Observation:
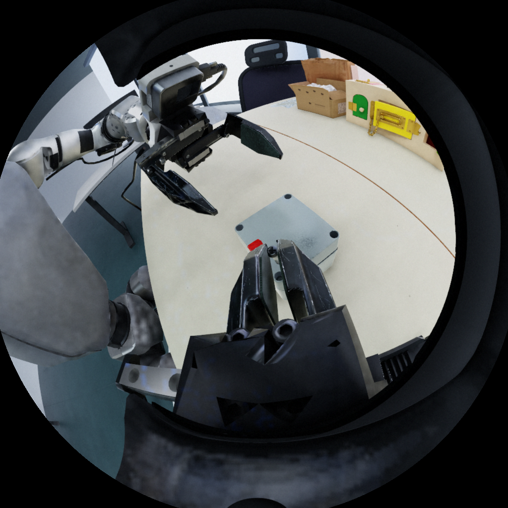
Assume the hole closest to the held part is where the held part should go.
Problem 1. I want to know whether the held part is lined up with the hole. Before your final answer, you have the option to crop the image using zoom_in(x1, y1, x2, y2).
zoom_in(220, 210, 320, 310)
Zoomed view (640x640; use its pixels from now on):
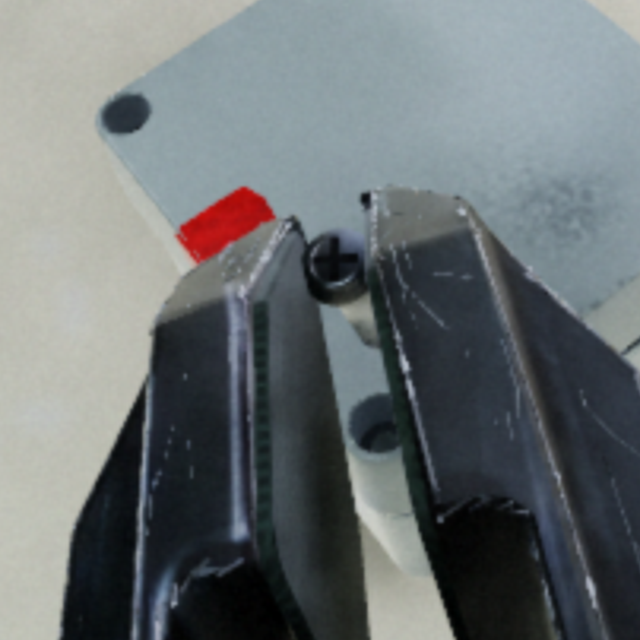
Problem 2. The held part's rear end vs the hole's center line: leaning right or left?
Left
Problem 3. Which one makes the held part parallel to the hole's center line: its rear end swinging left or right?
Right
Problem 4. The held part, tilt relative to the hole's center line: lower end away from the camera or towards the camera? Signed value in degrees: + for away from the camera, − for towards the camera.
9
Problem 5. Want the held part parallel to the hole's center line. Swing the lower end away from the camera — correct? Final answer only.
No
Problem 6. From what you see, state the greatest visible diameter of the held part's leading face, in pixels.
40
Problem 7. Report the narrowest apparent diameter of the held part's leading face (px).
37
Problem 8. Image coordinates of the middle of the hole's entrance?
[380, 422]
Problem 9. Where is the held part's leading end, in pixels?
[380, 333]
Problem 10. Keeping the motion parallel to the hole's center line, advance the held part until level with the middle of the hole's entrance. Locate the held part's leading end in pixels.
[403, 423]
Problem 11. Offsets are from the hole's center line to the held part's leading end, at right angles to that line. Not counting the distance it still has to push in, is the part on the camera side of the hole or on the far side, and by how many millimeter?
On the camera side, 1 mm.
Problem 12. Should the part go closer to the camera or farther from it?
Farther
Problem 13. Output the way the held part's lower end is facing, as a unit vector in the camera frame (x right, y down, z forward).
[0.30, 0.32, 0.90]
